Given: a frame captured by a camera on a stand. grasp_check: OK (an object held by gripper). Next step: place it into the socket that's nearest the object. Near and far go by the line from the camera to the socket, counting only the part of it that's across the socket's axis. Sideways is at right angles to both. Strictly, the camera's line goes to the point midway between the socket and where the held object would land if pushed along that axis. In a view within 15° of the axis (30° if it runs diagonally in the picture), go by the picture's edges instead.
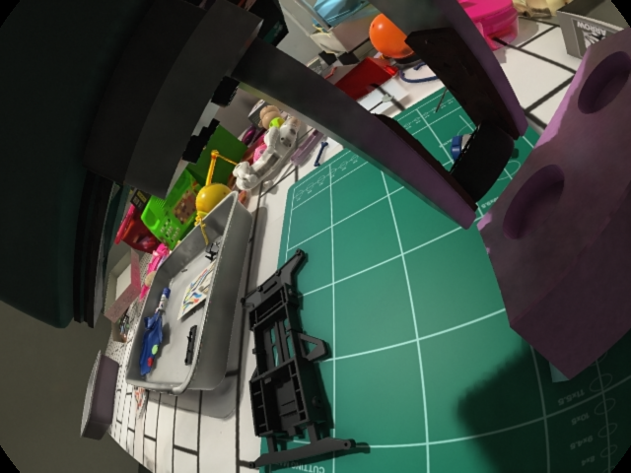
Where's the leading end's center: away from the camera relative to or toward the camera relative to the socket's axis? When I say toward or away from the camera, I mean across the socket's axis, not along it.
Away
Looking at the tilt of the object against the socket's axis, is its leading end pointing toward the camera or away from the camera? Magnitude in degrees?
6° toward
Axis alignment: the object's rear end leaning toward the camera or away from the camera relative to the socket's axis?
Away
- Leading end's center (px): (493, 172)
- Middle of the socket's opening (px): (532, 200)
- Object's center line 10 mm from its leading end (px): (467, 152)
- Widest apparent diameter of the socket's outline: 89 px
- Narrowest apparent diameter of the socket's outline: 39 px
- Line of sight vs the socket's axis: 65°
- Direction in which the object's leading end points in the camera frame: [0.77, 0.59, -0.25]
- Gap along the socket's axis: 13 mm
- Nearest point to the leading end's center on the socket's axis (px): (501, 172)
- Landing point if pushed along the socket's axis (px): (522, 198)
